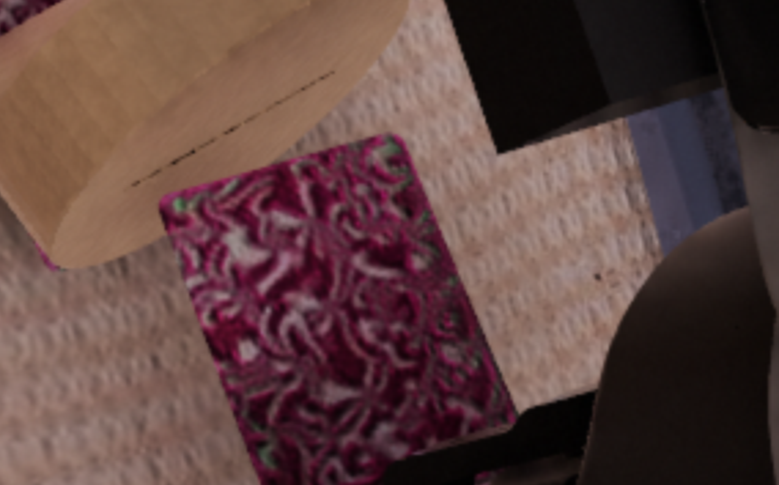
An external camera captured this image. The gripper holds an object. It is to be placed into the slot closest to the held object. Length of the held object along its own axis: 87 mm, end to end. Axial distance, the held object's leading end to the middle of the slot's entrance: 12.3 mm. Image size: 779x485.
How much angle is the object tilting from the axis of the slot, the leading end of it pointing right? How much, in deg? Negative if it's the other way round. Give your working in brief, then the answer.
Leading end at [280, 162]
50 mm back along its center line: [373, 396]
If it were straight, that would be at [436, 360]
The difference has a component of 72.2 px left
At about 5.16 px/mm, that's 72.2 / 5.16 = 14.0 mm
Its back end leans asin(14.0 / 50) = 16° that way, so its leading end points right
Answer: 16
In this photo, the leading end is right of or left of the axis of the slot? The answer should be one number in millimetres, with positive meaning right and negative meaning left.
2.7
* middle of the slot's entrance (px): [235, 127]
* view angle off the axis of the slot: 76 degrees
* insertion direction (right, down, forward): [-0.60, -0.76, 0.24]
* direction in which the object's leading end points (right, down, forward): [-0.36, -0.91, 0.23]
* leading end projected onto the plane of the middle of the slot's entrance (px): [243, 115]
